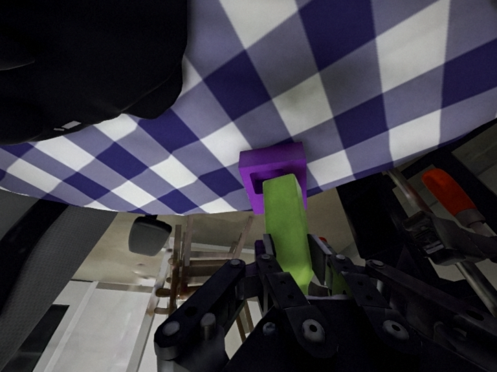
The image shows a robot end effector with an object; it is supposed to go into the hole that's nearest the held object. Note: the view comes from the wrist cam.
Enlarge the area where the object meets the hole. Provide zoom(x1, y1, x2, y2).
zoom(210, 120, 390, 300)
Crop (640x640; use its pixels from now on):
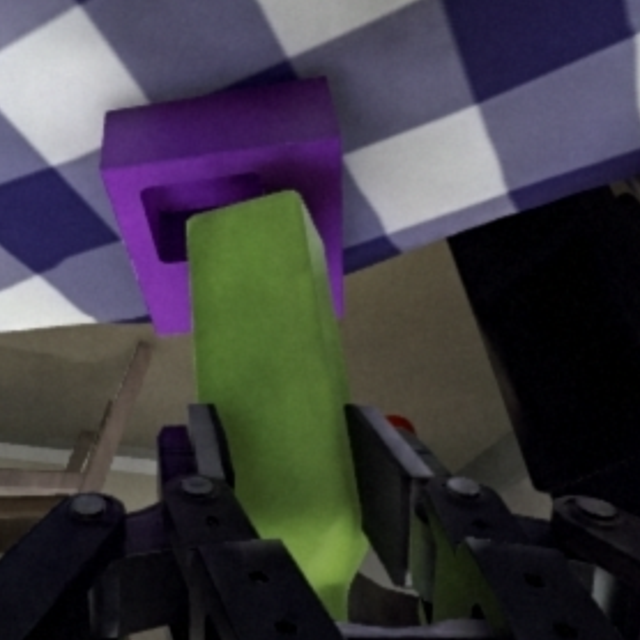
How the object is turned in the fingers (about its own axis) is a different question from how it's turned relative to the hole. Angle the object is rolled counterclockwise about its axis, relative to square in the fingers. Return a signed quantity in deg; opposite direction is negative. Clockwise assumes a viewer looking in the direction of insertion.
25.8
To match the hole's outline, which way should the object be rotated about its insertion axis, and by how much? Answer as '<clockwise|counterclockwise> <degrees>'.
clockwise 13.1
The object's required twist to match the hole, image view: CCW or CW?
CW
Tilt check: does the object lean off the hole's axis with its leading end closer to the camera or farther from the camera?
closer
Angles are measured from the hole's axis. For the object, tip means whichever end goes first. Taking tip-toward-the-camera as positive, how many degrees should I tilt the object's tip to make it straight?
-11.4 degrees
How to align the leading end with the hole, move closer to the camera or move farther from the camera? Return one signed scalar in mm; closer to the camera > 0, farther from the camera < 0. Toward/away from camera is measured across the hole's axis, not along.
-3
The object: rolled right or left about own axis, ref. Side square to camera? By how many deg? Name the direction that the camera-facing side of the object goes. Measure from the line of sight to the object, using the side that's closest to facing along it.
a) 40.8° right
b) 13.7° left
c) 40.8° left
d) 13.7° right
b
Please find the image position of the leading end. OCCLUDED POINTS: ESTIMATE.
[255, 226]
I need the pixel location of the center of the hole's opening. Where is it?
[206, 221]
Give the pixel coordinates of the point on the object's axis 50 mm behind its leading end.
[276, 398]
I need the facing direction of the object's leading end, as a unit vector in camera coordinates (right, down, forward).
[-0.02, -0.85, 0.52]
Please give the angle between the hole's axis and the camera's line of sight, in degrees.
46.5°
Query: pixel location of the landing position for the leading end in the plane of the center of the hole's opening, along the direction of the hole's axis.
[253, 209]
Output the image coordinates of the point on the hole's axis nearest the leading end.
[207, 237]
